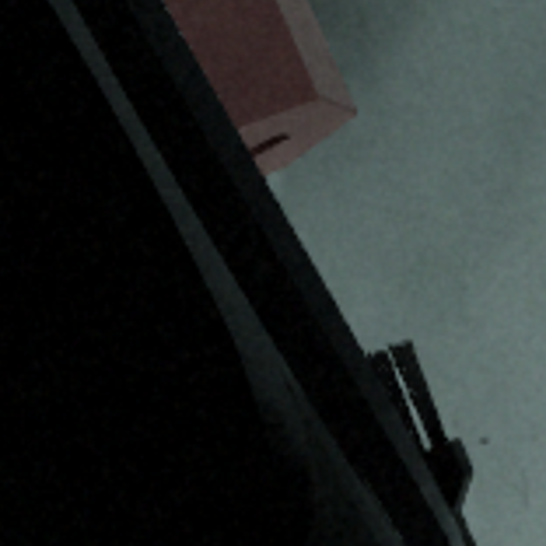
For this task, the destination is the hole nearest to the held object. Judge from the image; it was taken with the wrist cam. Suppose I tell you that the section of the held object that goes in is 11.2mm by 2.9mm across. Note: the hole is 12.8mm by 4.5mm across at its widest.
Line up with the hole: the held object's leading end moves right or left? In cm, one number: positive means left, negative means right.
0.38

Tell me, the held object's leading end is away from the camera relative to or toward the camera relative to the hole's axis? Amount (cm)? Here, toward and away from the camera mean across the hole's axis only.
toward, 0.88 cm

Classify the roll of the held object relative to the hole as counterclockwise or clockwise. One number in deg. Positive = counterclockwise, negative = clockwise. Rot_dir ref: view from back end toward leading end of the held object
8

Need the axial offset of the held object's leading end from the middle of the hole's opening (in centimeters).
2.84 cm

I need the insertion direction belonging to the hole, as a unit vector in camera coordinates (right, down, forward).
[-0.41, -0.91, -0.08]

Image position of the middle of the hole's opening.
(241, 158)

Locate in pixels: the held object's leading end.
(363, 354)

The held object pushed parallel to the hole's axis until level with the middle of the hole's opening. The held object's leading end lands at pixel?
(264, 128)

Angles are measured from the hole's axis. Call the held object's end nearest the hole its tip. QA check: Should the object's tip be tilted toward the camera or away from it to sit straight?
The tip should be tilted 5° toward the camera.

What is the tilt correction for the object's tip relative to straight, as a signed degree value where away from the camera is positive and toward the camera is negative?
-5°

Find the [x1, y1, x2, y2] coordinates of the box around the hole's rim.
[192, 132, 292, 182]

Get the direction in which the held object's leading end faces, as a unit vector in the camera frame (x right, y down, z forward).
[-0.39, -0.92, 0.01]
